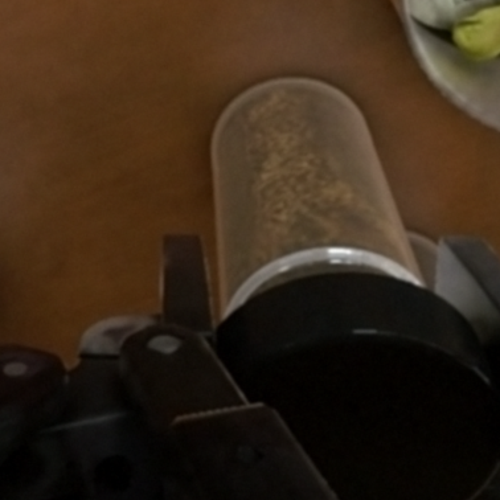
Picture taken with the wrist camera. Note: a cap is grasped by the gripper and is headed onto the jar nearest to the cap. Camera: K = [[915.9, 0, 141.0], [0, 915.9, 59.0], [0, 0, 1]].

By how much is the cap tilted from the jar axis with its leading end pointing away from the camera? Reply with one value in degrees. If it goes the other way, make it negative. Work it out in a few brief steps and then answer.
If it were straight, the cap would be seen about 45° from end-on
It's seen about 48° from end-on
Its tail end leans 48 - 45 = 3° further from the camera, so its leading end points nearer to the camera
So: -3
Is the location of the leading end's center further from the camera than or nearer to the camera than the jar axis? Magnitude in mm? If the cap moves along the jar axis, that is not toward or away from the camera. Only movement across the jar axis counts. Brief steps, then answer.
Leading end at (339, 379), jar at (329, 341)
Gap along the axis ≈ 33.3 mm
Pushed straight on, it lands at (311, 249)
Its miss has a component of 93.7 px nearer to the camera
Scale that way ≈ 4.05 px/mm
Offset = 93.7 / 4.05 = 23.1 mm
So: 23.1 mm nearer
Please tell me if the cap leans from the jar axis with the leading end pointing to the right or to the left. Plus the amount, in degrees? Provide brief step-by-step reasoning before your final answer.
Leading end at (339, 379)
10 mm back along its center line: (348, 432)
If it were straight, that would be at (349, 430)
The difference has a component of 1.1 px to the left
At about 6.85 px/mm, that's 1.1 / 6.85 = 0.2 mm
Its tail end leans asin(0.2 / 10) = 1° that way, so its leading end points to the right
So: 1° right
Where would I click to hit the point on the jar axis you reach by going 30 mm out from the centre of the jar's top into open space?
(355, 465)
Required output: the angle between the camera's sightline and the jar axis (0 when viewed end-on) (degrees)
43
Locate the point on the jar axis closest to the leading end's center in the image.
(358, 481)
